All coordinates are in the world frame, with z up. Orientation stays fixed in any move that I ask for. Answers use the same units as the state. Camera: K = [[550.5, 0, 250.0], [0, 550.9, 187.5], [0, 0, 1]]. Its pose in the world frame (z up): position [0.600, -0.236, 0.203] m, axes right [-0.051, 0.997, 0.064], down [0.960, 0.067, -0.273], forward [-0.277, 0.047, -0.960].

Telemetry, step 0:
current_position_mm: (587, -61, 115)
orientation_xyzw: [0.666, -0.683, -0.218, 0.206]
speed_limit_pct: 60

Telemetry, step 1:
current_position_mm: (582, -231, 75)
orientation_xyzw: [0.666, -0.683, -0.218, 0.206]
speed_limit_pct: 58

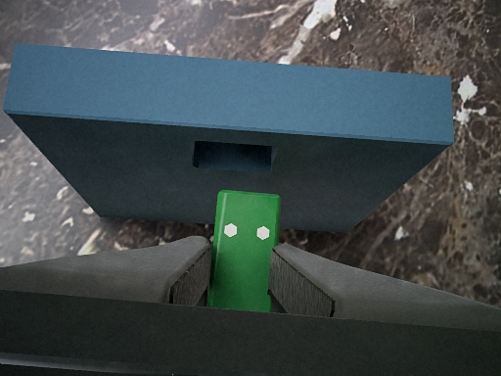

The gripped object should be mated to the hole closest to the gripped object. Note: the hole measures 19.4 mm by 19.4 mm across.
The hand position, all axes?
(582, -231, 75)
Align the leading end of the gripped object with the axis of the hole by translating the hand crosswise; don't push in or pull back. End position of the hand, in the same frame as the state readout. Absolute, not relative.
(582, -235, 76)
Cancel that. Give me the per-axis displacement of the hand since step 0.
(-5, -170, -40)
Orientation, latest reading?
[0.666, -0.683, -0.218, 0.206]
